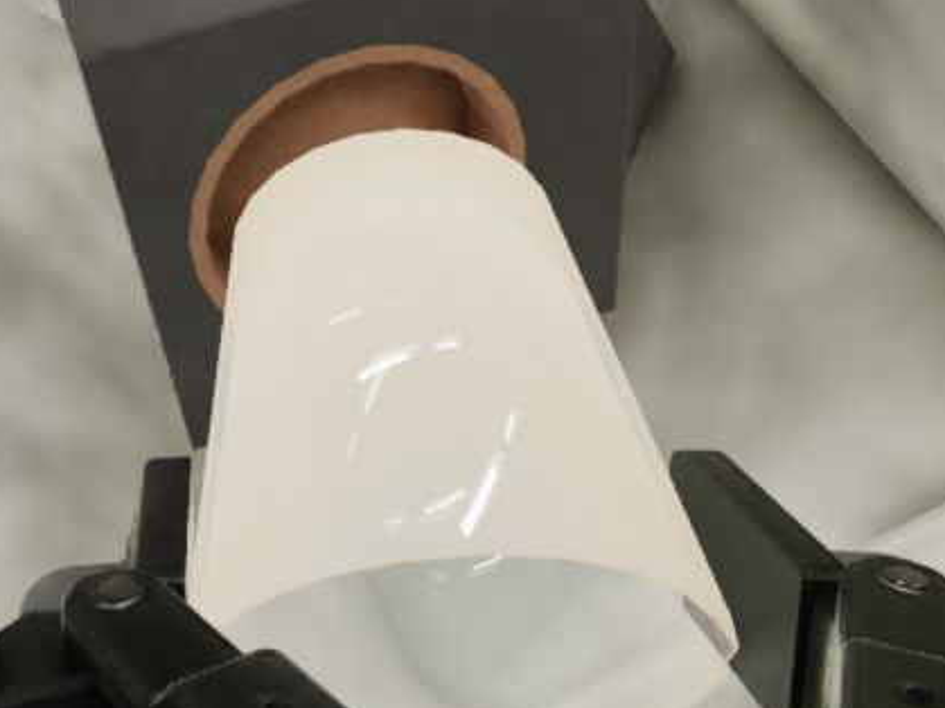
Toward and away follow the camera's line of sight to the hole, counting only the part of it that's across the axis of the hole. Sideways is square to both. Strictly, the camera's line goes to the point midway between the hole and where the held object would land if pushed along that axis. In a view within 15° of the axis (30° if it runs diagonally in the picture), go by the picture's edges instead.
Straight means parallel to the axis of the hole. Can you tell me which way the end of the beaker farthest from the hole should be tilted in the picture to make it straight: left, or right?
Right
